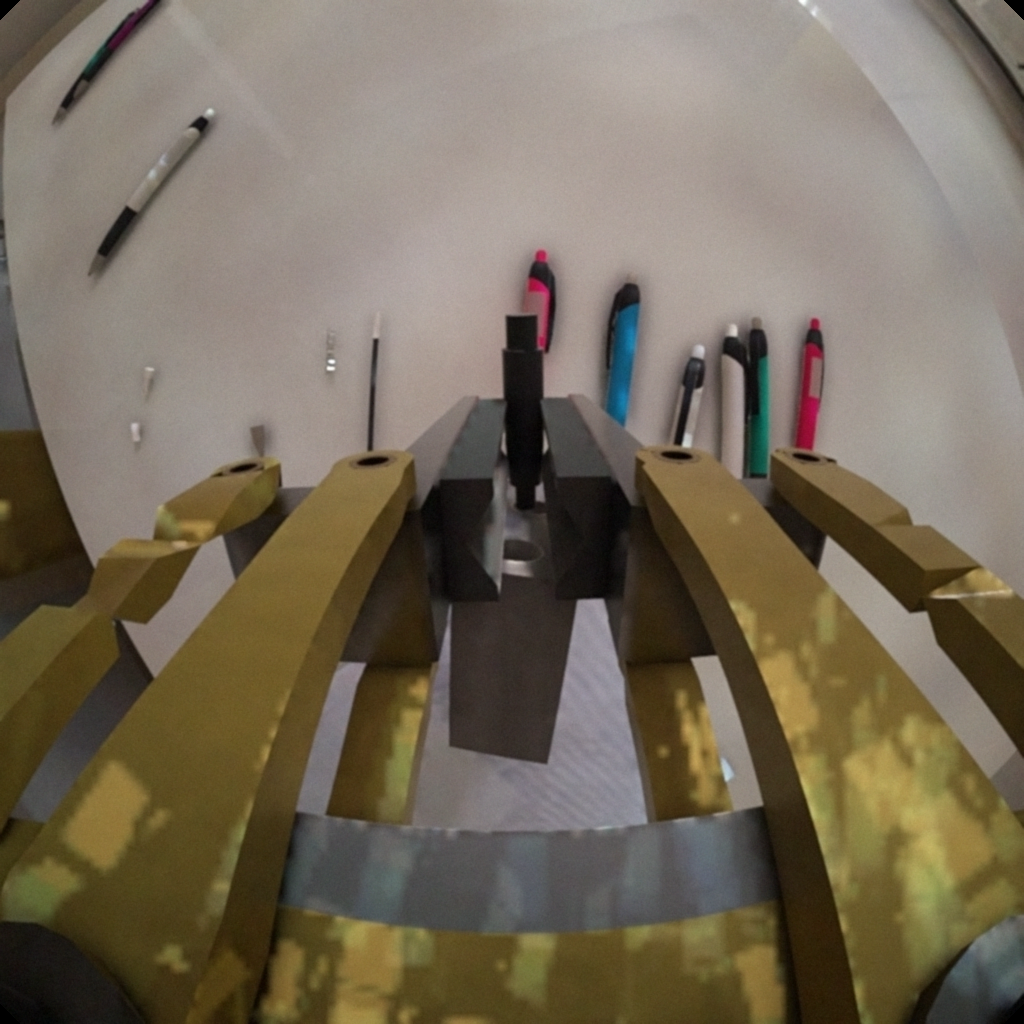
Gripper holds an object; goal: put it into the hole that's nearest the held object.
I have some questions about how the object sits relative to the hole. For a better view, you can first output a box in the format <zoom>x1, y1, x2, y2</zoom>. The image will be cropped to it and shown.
<zoom>430, 400, 600, 570</zoom>
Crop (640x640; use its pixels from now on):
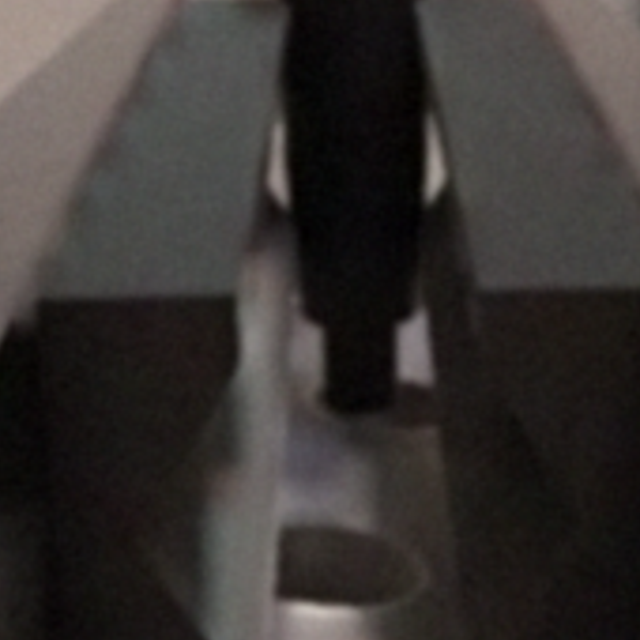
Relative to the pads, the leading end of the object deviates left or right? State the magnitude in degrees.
0°
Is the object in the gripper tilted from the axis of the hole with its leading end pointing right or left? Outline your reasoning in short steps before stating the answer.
Leading end at (361, 398)
20 mm back along its center line: (355, 150)
If it were straight, that would be at (385, 143)
The difference has a component of 27.8 px left
At about 13.71 px/mm, that's 27.8 / 13.71 = 2.0 mm
Its rear end leans asin(2.0 / 20) = 6° that way, so its leading end points right
=> right
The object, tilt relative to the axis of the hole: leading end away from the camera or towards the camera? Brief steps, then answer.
If it were straight, the object would be seen about 70° from end-on
It's seen about 64° from end-on
Its rear end leans 70 - 64 = 6° towards the camera, so its leading end points away from the camera
=> away
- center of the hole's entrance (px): (389, 402)
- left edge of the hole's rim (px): (311, 395)
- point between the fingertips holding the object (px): (355, 133)
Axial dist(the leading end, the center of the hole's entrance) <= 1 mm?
yes
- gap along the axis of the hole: 0.8 mm
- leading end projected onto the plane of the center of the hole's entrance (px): (360, 408)
